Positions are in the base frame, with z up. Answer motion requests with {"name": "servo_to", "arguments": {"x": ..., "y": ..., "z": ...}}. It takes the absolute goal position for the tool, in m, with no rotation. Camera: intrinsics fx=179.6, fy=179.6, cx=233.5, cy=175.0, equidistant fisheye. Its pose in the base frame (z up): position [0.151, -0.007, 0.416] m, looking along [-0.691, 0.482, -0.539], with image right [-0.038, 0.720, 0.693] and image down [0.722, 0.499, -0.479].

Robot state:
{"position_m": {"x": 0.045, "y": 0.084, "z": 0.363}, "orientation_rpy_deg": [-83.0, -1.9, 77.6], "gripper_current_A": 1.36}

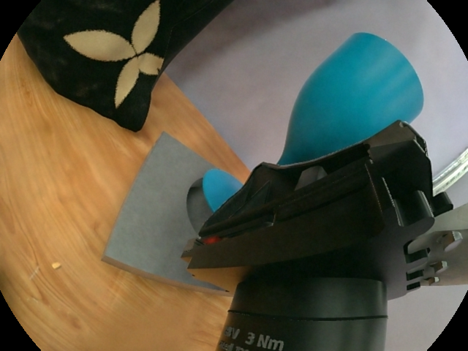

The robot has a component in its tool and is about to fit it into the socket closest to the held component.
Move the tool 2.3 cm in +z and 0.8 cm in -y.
{"name": "servo_to", "arguments": {"x": 0.045, "y": 0.076, "z": 0.386}}
